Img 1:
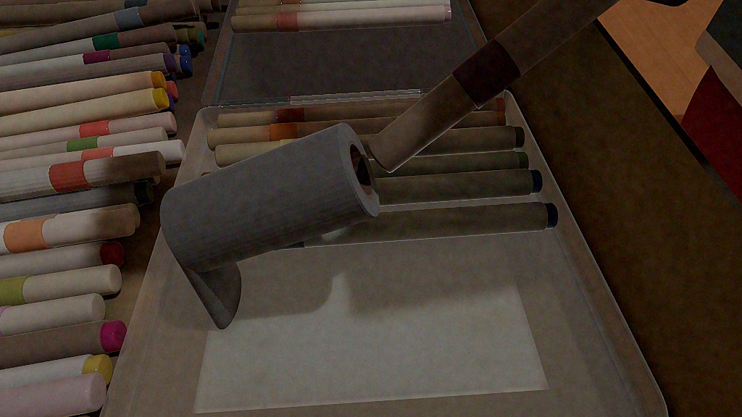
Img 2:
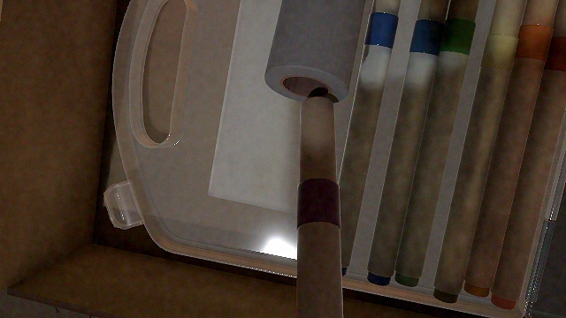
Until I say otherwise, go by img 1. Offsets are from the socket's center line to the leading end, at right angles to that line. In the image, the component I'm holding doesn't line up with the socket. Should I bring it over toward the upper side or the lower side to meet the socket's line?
lower
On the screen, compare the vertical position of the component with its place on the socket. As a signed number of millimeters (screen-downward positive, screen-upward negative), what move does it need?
+1 mm
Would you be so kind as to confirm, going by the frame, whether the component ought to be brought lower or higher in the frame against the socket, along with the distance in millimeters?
Lower, 1 mm
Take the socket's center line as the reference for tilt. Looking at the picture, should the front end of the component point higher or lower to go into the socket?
higher
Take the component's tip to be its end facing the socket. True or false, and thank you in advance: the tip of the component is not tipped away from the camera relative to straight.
False
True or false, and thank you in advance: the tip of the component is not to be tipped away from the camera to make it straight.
True
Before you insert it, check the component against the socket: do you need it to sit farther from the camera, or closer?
Closer
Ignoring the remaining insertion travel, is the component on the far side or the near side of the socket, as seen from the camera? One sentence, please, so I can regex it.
It is on the far side.
